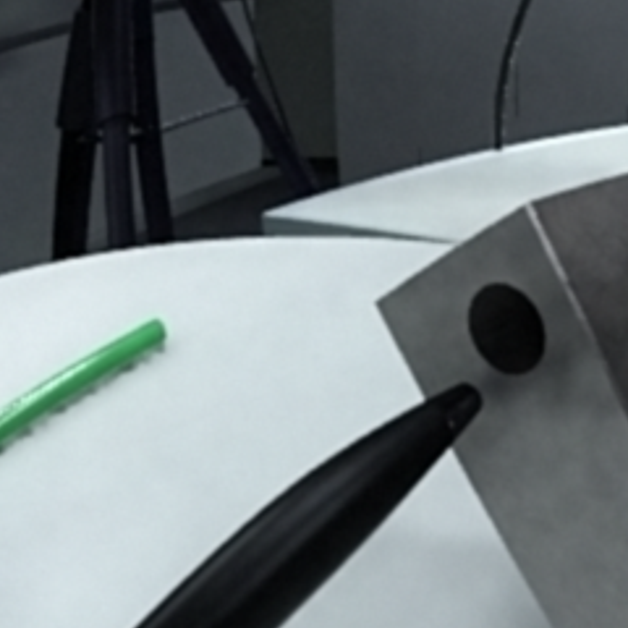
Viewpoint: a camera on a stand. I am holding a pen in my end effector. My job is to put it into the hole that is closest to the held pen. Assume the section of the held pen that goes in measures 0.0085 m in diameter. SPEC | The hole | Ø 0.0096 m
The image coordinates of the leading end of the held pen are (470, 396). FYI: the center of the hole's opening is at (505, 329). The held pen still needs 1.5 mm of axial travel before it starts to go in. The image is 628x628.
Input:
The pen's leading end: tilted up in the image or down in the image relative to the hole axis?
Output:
up
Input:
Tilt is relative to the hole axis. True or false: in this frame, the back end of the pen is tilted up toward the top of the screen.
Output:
False
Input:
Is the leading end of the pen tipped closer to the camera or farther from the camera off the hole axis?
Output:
closer
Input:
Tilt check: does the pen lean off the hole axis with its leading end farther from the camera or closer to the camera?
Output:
closer
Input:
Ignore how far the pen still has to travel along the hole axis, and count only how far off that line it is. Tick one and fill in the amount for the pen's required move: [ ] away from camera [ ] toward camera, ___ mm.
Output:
Toward camera, 7 mm
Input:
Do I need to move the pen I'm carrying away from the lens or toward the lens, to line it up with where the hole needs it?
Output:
I need to move it toward the lens.
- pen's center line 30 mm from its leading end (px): (252, 584)
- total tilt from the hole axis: 6°
